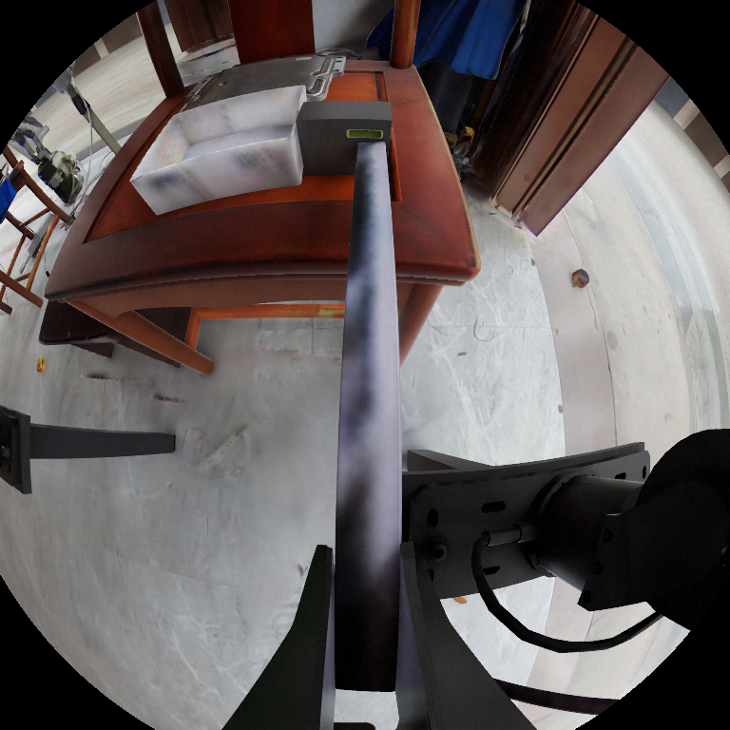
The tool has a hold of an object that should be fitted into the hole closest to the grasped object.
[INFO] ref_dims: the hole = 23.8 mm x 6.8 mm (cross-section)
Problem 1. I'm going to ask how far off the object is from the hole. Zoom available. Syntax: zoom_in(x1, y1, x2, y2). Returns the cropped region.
zoom_in(320, 110, 420, 210)
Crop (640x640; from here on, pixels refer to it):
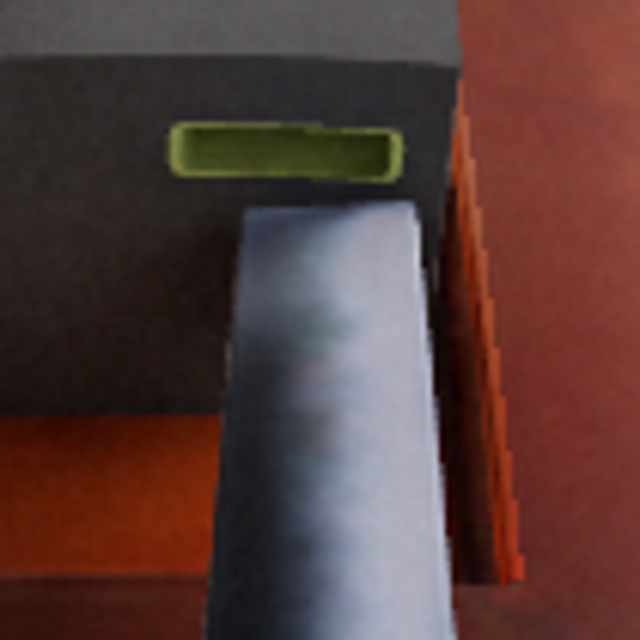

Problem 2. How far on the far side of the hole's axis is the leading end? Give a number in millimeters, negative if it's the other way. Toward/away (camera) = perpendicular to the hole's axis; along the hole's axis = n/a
+9

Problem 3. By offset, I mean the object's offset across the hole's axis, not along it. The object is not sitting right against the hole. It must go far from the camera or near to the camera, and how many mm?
Near to the camera, by 9 mm.

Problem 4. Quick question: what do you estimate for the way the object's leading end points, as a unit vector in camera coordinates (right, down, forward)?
[0.02, -0.92, 0.40]

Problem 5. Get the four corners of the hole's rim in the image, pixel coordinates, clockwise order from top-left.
(178, 125), (394, 133), (390, 179), (179, 172)

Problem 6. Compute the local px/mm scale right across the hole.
9.0

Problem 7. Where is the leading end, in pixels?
(328, 216)

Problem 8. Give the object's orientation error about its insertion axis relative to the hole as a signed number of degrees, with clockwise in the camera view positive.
-6.0°

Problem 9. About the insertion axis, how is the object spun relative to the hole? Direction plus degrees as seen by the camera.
CCW 6.0°

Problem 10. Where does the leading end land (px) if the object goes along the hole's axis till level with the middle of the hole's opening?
(328, 210)

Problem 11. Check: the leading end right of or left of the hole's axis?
right

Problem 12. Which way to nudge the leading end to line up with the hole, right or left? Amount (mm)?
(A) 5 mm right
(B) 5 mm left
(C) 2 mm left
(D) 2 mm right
B

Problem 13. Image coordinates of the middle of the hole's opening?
(285, 151)

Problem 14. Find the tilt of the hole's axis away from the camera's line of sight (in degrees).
32.0°

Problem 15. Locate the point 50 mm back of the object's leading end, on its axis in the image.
(328, 407)

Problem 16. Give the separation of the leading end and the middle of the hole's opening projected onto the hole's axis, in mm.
1 mm

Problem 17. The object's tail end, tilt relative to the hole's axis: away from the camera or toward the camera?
toward

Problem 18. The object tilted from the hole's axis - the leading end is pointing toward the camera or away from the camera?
away
